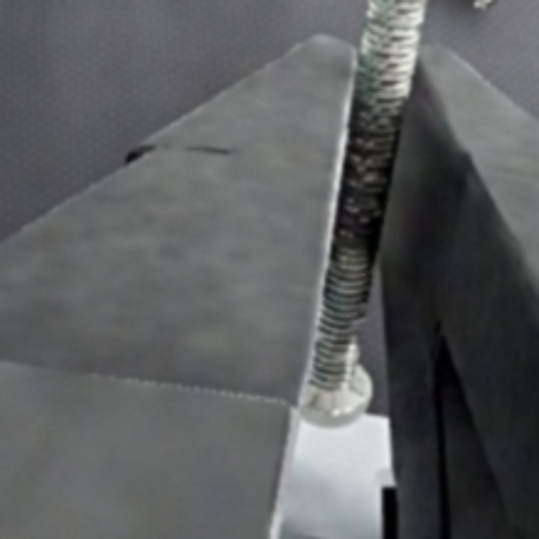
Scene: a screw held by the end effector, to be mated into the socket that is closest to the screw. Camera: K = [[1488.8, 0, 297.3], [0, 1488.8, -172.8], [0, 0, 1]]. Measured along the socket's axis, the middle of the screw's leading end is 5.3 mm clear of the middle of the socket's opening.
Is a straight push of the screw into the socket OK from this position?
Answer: No. Swing the screw's rear end 4° to the left and 26° away from the viewer, pivoting on its leading end. Move the screw 8.6 mm to the right and 2.5 mm away from the viewer. Then push it straight in.
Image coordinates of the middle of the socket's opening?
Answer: (424, 483)
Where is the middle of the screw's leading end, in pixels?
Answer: (322, 407)
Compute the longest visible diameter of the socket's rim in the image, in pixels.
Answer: 106 px
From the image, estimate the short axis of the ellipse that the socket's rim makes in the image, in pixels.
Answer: 31 px
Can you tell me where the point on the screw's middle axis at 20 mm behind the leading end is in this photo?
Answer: (362, 191)
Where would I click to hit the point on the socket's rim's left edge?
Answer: (372, 476)
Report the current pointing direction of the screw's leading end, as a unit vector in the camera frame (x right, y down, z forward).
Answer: [-0.14, 0.93, 0.33]
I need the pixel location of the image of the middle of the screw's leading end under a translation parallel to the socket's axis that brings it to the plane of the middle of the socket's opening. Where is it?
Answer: (314, 477)
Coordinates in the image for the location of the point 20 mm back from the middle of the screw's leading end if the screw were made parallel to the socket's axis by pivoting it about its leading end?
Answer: (351, 150)
